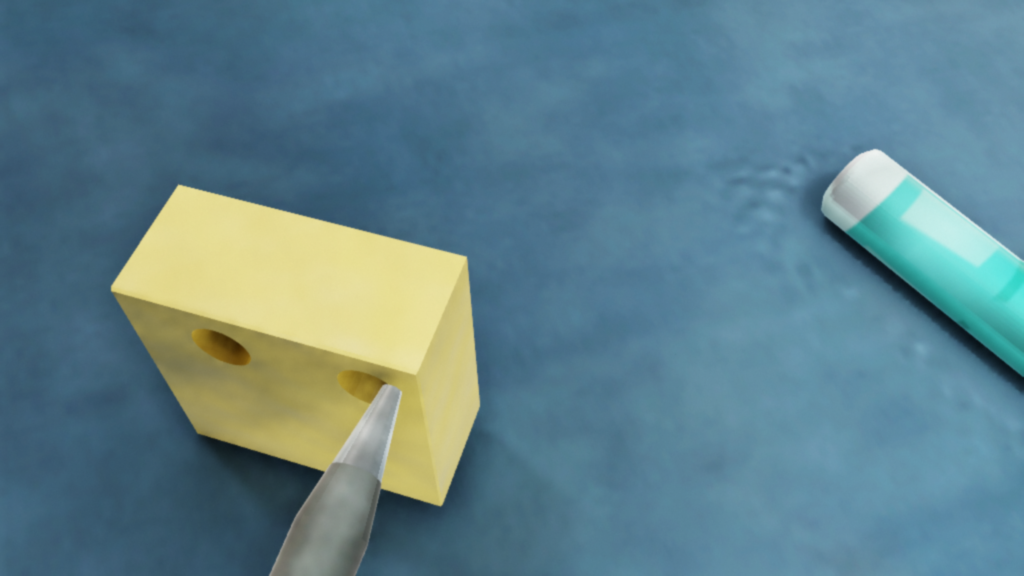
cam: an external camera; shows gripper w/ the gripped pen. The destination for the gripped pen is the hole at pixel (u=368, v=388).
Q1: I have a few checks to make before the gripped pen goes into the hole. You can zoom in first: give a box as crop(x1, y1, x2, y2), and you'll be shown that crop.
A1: crop(170, 180, 550, 560)
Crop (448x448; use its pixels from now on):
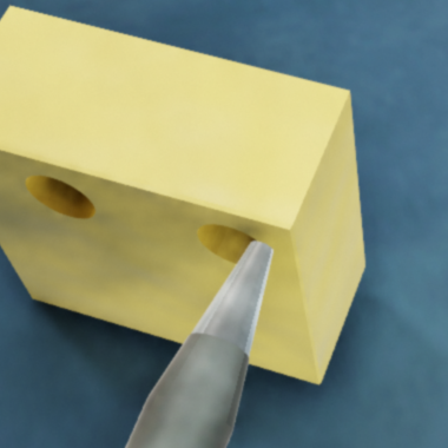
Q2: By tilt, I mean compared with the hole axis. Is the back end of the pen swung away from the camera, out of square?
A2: Yes
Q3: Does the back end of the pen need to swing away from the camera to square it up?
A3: No
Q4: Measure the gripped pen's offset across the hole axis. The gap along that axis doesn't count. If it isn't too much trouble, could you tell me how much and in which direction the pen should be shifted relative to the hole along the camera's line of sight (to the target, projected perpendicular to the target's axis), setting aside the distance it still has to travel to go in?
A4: 8.4 mm away from the camera
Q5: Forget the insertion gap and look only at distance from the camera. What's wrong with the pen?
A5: Too close to the camera.
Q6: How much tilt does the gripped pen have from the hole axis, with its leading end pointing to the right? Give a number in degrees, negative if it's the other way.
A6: -1
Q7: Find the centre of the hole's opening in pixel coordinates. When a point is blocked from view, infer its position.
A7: [233, 246]
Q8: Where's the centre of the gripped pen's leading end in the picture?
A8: [261, 247]
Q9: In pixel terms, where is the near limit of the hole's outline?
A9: [239, 230]
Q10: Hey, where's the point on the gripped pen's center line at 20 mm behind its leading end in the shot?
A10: [193, 407]
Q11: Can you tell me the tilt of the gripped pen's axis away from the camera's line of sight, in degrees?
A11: 67 deg
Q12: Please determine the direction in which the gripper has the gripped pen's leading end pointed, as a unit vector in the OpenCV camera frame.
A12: [0.30, -0.80, 0.51]
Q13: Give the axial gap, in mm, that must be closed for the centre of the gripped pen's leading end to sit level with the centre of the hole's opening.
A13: 2.5 mm
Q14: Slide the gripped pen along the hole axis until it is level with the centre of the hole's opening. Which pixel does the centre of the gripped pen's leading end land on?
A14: [269, 229]
